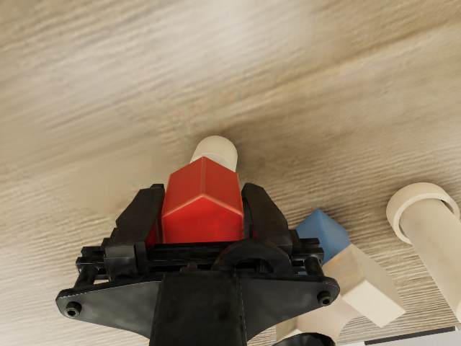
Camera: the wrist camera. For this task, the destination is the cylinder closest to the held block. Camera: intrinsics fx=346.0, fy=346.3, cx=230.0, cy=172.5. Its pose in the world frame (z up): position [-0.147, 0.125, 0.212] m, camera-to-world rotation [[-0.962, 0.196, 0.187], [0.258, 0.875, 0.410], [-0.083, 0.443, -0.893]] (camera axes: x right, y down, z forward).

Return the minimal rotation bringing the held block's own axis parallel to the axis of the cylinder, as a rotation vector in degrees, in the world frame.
[4, 7, 0]
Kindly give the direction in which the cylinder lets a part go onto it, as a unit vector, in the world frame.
[0.00, 0.00, -1.00]
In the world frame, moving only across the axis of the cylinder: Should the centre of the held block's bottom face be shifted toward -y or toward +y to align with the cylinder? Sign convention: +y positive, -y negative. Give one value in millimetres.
-3
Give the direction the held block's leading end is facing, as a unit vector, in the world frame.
[0.13, -0.07, -0.99]
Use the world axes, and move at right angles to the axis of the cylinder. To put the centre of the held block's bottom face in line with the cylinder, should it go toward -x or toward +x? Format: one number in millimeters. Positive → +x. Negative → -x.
-3
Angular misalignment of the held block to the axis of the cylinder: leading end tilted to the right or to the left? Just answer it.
Left
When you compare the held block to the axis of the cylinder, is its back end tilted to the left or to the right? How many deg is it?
Right, 8°
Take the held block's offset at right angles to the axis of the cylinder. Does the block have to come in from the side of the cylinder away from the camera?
Yes
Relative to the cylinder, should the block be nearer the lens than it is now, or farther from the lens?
Nearer
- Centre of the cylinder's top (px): [210, 175]
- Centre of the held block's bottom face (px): [204, 190]
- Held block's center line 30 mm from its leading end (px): [203, 222]
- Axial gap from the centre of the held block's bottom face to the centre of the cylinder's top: 12 mm
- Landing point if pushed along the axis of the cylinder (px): [207, 180]
